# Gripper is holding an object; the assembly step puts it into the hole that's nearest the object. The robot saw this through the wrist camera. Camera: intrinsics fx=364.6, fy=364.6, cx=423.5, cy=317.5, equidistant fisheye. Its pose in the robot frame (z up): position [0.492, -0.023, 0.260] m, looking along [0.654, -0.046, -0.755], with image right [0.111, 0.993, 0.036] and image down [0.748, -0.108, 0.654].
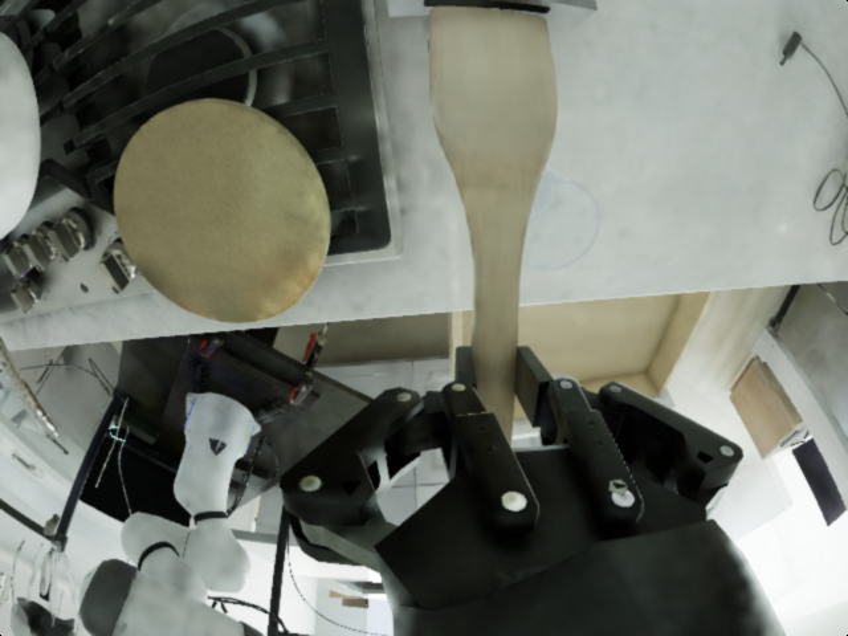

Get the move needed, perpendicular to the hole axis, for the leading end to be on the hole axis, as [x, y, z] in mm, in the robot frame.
[0.1, -0.1, -0.1]
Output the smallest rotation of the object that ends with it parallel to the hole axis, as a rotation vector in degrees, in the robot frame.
[0, 7, 2]
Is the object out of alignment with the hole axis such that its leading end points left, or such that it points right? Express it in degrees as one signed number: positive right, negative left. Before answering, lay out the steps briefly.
Leading end at (489, 8)
50 mm back along its center line: (494, 89)
If it were straight, that would be at (496, 94)
The difference has a component of 1.7 px left
At about 2.11 px/mm, that's 1.7 / 2.11 = 0.8 mm
Its rear end leans asin(0.8 / 50) = 1° that way, so its leading end points right
Answer: 1
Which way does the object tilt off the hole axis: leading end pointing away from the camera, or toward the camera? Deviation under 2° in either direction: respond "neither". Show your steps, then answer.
Leading end at (489, 8)
50 mm back along its center line: (494, 89)
If it were straight, that would be at (496, 94)
The difference has a component of 3.8 px toward the camera
At about 0.6 px/mm, that's 3.8 / 0.6 = 6.3 mm
Its rear end leans asin(6.3 / 50) = 7° that way, so its leading end points away from the camera
Answer: away
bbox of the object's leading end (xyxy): [434, 4, 541, 16]
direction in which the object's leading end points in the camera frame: [0.00, -0.98, -0.19]
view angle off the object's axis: 52°
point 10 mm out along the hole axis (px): (489, 19)
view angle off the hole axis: 59°
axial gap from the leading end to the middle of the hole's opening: 3.2 mm
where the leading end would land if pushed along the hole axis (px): (488, 4)
